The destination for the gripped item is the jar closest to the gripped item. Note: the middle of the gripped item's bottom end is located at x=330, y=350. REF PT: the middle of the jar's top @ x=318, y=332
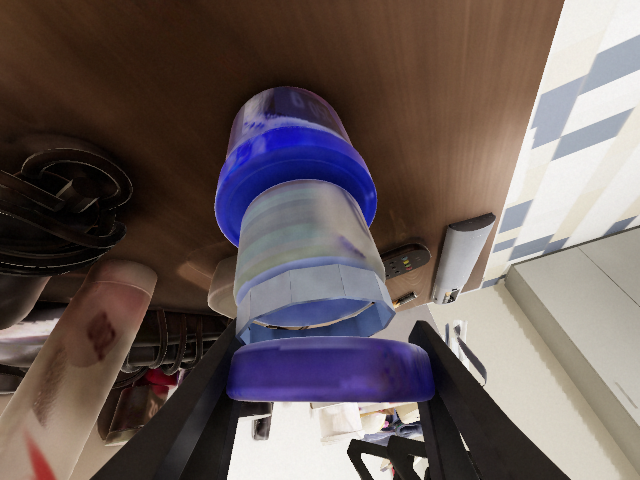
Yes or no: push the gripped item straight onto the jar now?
No. Swing the gripped item's rear end 10 degrees right and 7 degrees closer to the camera, pivoting on its leading end. Move the gripped item 3 mm left. Then slide it straight on.
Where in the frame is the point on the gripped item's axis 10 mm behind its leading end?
x=330, y=385
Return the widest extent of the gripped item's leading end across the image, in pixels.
186 px
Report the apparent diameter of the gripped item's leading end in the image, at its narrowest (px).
25 px
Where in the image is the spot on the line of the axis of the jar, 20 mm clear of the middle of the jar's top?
x=327, y=401
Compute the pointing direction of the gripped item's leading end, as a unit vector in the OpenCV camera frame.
[0.02, -0.85, 0.53]
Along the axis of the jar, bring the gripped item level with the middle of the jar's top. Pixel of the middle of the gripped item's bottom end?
x=327, y=330
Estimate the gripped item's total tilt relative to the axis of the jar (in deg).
12 degrees
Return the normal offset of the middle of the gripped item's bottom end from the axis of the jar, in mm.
3 mm
